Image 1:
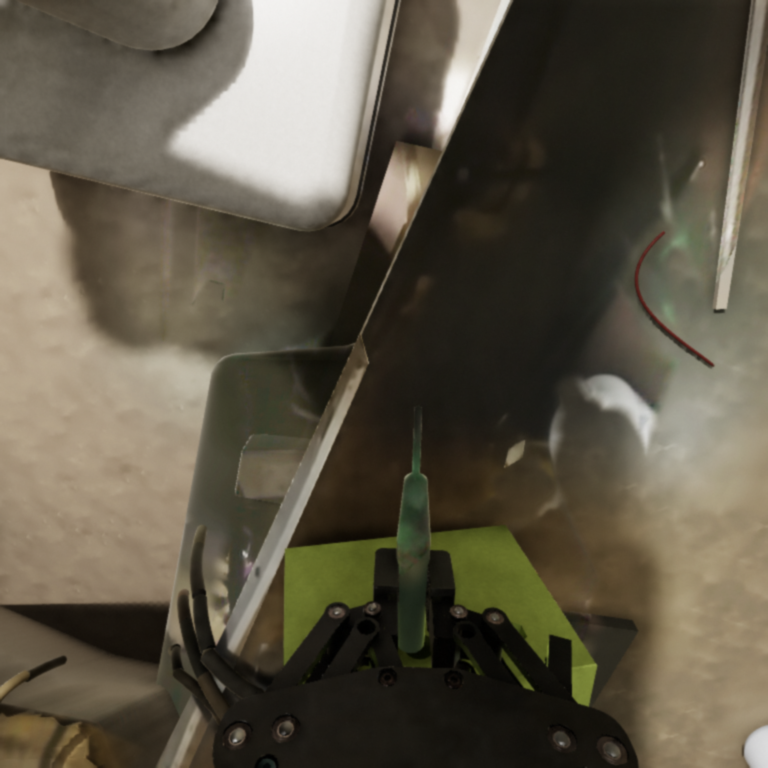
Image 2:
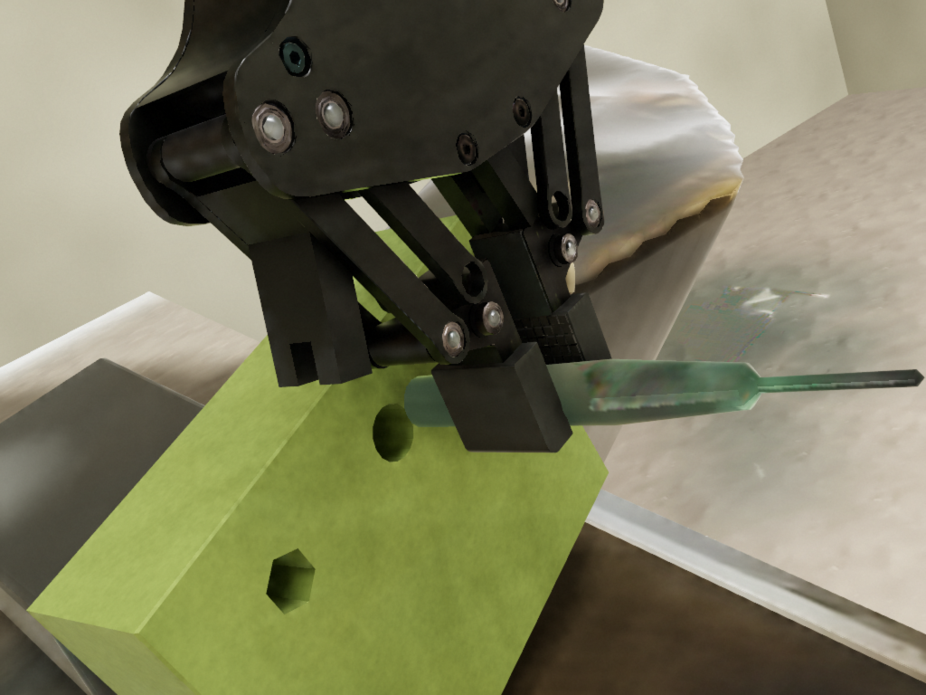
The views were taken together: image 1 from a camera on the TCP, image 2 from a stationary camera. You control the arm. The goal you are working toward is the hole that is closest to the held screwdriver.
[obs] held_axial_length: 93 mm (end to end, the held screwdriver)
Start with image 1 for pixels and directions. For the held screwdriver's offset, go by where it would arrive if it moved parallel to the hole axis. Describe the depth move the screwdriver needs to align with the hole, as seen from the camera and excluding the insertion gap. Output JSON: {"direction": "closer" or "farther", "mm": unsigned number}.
{"direction": "farther", "mm": 5.1}

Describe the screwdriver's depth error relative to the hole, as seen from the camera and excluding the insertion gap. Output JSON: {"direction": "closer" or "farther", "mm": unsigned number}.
{"direction": "closer", "mm": 5.1}

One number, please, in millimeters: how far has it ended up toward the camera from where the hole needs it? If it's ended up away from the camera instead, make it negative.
+5.1 mm

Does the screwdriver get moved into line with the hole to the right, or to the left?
right

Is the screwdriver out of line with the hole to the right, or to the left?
left
